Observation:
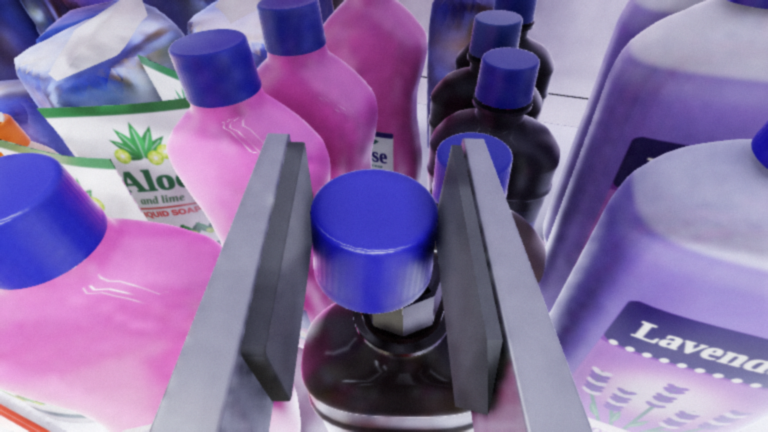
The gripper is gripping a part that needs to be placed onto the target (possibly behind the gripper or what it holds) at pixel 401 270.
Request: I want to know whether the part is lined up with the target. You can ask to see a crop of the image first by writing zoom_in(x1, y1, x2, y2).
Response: zoom_in(230, 172, 490, 432)
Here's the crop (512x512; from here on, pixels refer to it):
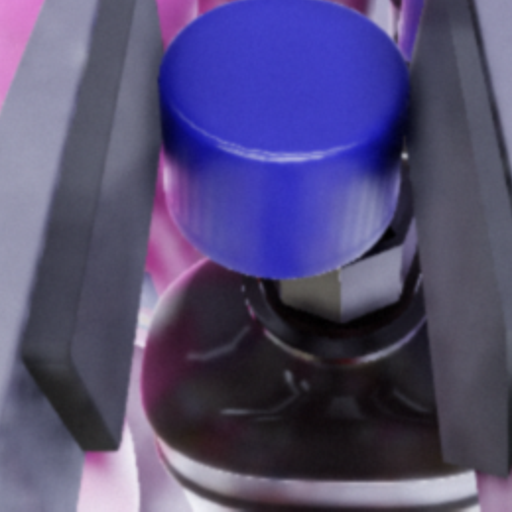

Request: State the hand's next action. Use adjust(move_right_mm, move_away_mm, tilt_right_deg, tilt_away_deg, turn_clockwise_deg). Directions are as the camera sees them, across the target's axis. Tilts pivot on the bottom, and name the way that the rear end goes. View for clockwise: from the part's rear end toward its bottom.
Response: adjust(7.1, 5.3, -5, -1, 0)

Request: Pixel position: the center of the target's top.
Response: (337, 194)

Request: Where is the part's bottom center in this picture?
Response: (282, 180)

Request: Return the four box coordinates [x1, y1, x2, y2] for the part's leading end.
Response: [165, 99, 397, 280]

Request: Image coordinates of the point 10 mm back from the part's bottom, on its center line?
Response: (283, 123)

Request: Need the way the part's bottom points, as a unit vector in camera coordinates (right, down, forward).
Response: [-0.04, 0.73, 0.68]

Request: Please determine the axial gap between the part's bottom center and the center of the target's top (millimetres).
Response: 10.4

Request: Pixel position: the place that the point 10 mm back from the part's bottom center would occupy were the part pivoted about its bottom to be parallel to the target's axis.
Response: (276, 125)

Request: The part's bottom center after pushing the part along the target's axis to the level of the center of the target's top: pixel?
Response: (286, 228)

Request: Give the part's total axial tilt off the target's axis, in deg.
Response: 5
